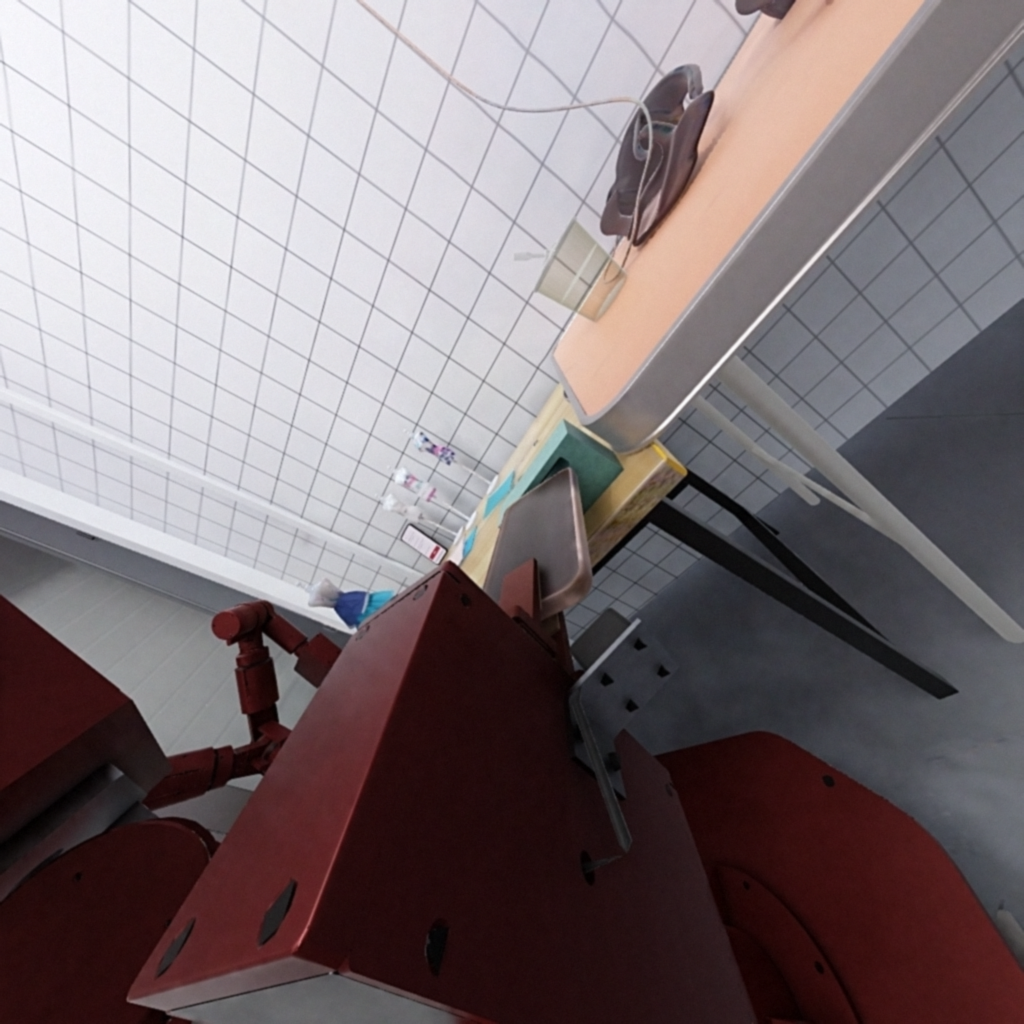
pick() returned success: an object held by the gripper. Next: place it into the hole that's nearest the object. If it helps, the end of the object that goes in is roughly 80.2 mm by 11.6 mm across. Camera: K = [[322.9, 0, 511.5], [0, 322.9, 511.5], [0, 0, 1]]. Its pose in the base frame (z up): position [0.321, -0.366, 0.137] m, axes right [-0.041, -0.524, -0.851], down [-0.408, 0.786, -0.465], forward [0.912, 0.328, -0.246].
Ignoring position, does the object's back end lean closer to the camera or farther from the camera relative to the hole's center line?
Closer
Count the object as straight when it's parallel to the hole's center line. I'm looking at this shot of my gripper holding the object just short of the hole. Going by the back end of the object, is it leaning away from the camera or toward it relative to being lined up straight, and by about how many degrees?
Toward the camera, 4°
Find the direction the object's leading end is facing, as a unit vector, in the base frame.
[0.98, -0.15, -0.09]
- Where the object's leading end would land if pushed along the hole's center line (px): (539, 489)
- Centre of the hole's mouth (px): (540, 492)
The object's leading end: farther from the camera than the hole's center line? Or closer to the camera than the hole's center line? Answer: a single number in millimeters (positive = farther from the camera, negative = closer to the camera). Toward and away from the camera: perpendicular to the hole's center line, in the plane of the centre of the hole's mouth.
-3.2
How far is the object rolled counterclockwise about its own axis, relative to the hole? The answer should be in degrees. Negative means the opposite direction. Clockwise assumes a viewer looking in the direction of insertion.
-19
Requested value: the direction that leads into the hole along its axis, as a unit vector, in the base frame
[0.99, -0.16, 0.00]
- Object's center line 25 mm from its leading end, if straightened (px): (540, 503)
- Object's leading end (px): (539, 490)
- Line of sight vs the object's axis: 25 deg
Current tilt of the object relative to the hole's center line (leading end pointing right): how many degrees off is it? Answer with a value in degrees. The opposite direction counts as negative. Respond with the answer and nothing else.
+4
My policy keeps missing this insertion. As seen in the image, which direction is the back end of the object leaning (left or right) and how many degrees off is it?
Left, 4 degrees
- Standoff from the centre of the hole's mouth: 2.3 mm
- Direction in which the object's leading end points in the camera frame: [0.12, -0.48, 0.87]
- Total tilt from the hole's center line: 5 deg
